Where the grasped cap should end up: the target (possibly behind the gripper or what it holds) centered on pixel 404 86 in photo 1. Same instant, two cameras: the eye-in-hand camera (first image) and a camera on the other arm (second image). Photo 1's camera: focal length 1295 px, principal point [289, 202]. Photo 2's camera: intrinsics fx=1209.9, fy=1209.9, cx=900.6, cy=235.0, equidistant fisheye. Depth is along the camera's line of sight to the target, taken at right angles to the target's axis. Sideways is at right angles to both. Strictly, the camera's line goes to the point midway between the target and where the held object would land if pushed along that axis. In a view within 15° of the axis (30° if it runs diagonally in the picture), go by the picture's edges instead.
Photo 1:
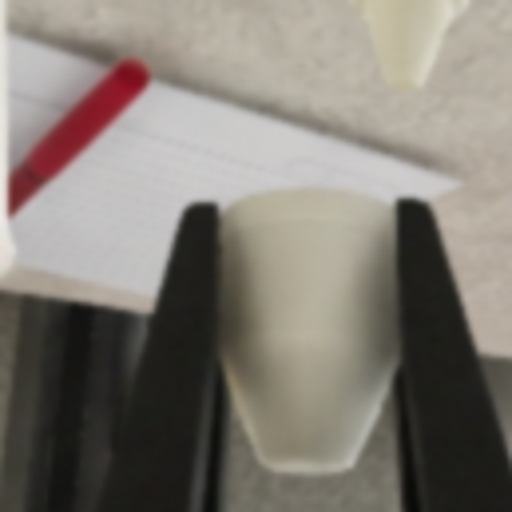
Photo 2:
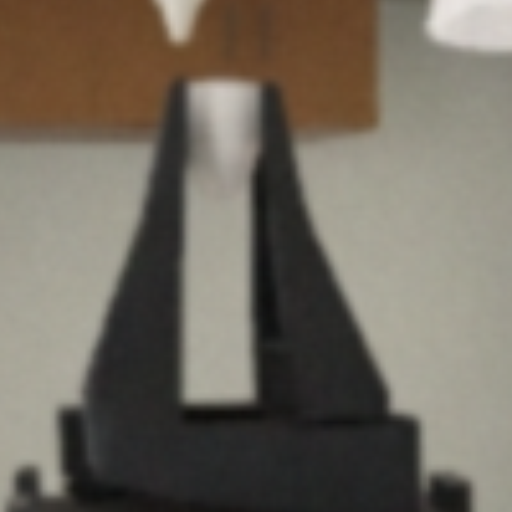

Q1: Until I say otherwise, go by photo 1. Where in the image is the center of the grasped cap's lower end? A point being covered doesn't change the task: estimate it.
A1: [312, 220]

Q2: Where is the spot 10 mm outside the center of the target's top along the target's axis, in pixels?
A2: [403, 177]

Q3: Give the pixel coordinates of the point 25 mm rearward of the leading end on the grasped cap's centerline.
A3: [306, 460]

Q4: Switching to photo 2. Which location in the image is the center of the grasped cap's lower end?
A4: [220, 86]

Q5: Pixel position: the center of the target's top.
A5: [180, 41]

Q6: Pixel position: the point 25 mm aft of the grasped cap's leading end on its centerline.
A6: [221, 197]

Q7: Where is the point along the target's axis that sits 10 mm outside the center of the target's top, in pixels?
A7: [179, 84]

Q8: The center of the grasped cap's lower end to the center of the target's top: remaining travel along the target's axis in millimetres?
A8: 11.9 mm

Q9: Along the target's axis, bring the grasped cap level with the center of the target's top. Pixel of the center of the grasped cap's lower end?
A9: [221, 35]

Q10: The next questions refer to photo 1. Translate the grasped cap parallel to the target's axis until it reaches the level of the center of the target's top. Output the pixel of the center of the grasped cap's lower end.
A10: [316, 117]

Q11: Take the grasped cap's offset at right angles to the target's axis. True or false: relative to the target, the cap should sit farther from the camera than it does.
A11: False

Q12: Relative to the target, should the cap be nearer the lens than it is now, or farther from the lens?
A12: Nearer
